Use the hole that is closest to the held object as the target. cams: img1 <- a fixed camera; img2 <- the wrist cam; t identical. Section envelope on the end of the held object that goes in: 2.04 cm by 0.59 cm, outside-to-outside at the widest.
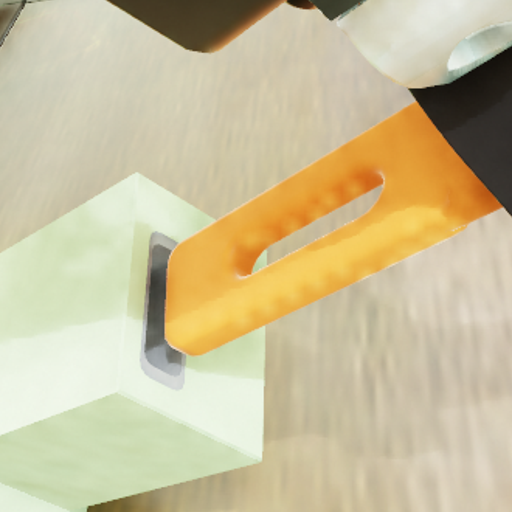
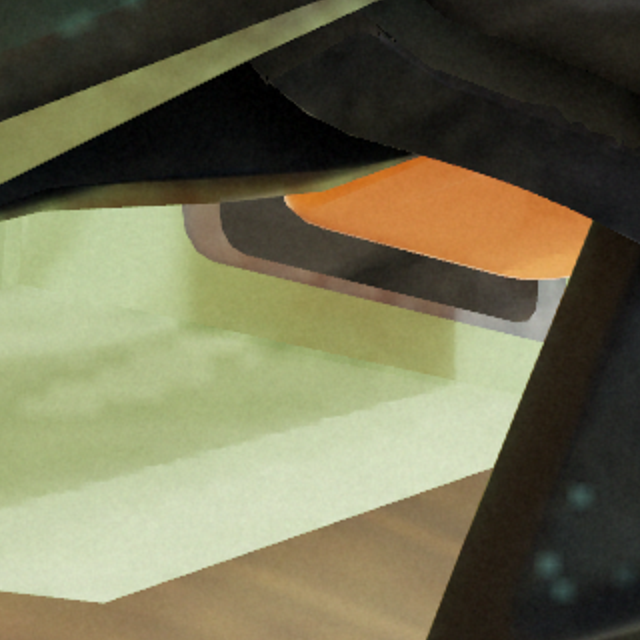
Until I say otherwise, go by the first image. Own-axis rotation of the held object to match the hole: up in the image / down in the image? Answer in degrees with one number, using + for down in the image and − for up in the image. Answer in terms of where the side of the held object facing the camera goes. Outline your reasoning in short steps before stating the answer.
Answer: Across its leading end, its midline runs from x=173, y=354 to x=177, y=259
Matched to the hole, that would run from x=174, y=355 to x=176, y=259
So it's rolled about 1° up in the image
=> 1

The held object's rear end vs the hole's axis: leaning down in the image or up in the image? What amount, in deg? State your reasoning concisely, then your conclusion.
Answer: Leading end at x=175, y=305
30 mm back along its center line: x=329, y=221
If it were straight, that would be at x=335, y=235
The difference has a component of 15.4 px up in the image
At about 7.26 px/mm, that's 15.4 / 7.26 = 2.1 mm
Its rear end leans asin(2.1 / 30) = 4° that way, so its leading end points down in the image
=> 4 degrees up
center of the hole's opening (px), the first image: x=166, y=308
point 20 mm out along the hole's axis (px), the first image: x=266, y=265
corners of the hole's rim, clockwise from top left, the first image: x=153, y=240, x=188, y=260, x=180, y=380, x=143, y=361
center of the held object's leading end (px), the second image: x=407, y=209
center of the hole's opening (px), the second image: x=388, y=222
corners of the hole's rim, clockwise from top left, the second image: x=223, y=104, x=536, y=199, x=538, y=328, x=217, y=247
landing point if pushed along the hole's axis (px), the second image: x=387, y=218
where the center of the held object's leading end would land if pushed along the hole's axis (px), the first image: x=167, y=309
